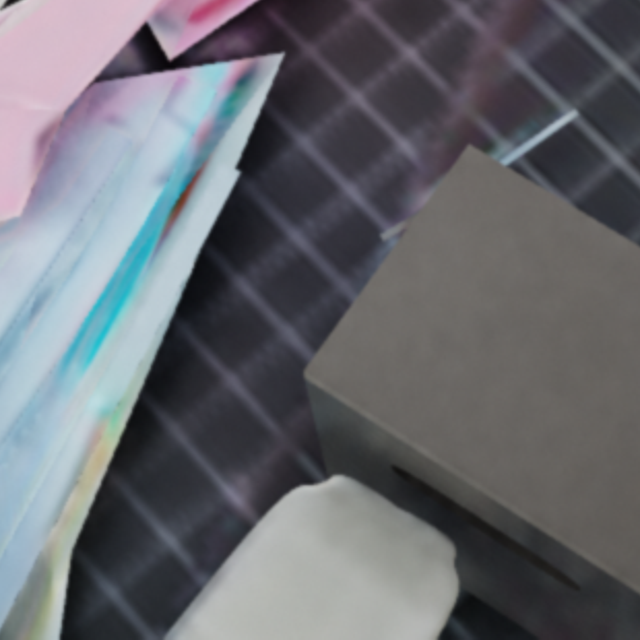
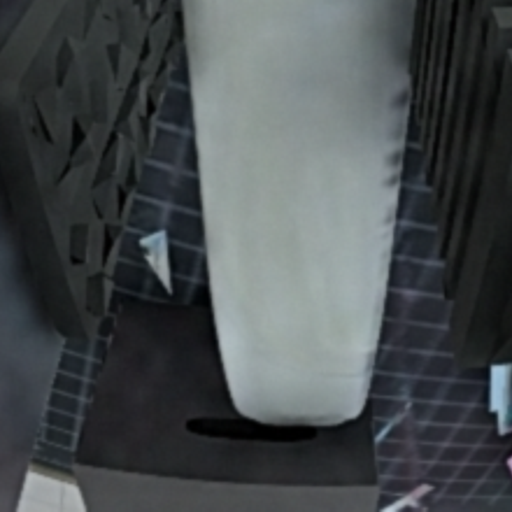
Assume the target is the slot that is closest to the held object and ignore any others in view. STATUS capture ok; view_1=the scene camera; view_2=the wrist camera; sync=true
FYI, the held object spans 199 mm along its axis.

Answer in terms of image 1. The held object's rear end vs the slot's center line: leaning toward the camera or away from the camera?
toward
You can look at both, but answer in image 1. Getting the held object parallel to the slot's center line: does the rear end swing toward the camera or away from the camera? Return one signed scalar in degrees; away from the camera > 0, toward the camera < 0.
15
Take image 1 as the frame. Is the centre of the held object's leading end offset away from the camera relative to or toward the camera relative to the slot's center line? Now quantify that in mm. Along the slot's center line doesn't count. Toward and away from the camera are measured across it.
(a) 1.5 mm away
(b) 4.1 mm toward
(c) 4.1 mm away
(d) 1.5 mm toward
a
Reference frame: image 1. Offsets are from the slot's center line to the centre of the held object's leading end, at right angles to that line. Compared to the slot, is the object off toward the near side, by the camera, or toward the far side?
Toward the far side, 1.5 mm.
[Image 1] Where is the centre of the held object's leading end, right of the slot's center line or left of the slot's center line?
left
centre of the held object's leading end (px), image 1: (399, 507)
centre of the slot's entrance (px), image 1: (485, 527)
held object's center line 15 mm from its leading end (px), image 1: (326, 605)
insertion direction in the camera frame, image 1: [0.57, -0.78, 0.28]
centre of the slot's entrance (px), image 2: (250, 430)
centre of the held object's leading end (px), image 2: (299, 422)
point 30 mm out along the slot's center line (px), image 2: (248, 334)
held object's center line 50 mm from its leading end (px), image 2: (300, 298)
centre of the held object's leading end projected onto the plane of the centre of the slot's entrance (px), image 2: (298, 431)
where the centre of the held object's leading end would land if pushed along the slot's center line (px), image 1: (416, 483)
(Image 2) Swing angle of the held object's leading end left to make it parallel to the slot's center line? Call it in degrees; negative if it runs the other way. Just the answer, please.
1
